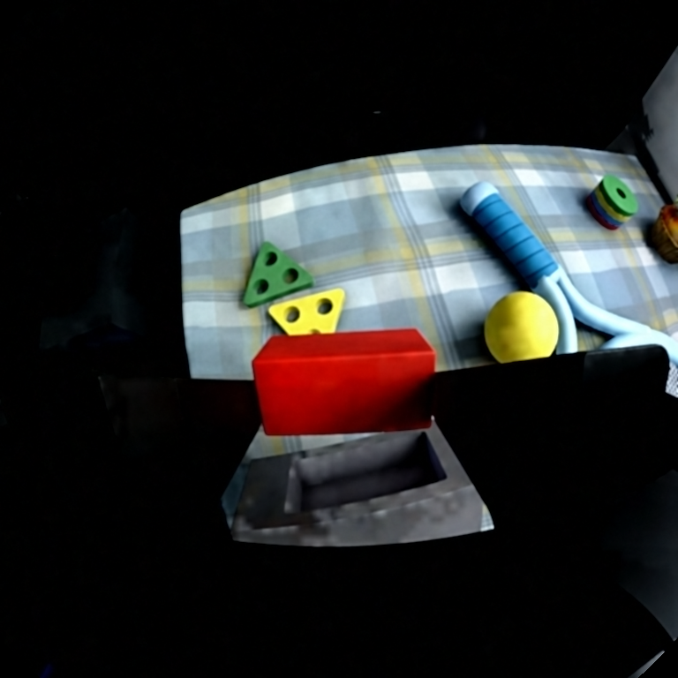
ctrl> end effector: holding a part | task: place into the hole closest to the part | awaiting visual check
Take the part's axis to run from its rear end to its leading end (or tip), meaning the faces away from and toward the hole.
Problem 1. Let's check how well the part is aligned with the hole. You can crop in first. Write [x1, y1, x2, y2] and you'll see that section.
[250, 270, 540, 560]
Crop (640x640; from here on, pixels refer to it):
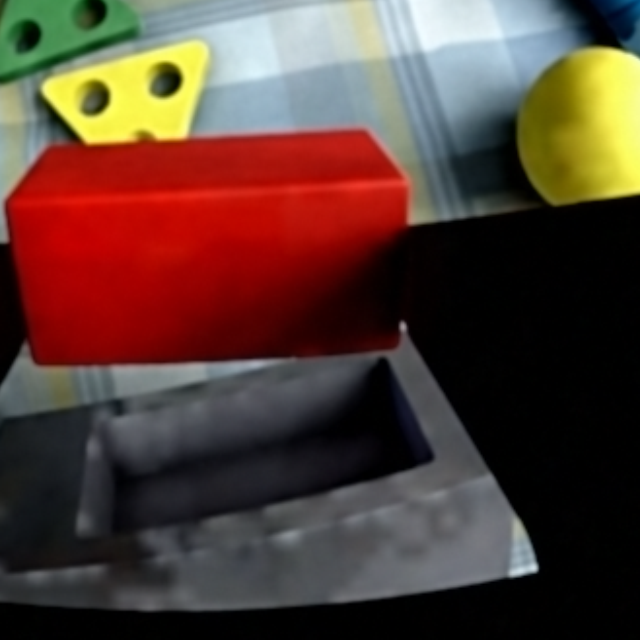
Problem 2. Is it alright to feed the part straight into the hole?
Not yet. Tilt the part's rear end 10 deg to the left, pivoting on its leading end. Twist it 3 deg anticlockwise, as seen from its rear end. Shift the part 3.9 mm toward the viewer. Then guide it straight in.
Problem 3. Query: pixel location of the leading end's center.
x=214, y=319
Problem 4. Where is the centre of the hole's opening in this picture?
x=245, y=445
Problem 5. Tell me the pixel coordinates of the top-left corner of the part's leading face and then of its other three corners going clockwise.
x=64, y=286, x=365, y=271, x=401, y=352, x=31, y=369
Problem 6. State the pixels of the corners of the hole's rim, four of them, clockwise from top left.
x=91, y=422, x=386, y=354, x=437, y=461, x=74, y=539
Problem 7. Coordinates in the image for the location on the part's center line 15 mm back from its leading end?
x=210, y=241
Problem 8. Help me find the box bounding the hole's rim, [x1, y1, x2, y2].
[74, 354, 437, 539]
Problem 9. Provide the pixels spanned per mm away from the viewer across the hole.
3.4
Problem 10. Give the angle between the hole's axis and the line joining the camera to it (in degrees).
48
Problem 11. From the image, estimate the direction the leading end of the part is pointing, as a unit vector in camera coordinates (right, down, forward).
[0.06, 0.95, 0.29]
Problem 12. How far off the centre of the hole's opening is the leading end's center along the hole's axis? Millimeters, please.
26.8 mm
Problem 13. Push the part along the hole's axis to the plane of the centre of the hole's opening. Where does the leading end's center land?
x=246, y=431
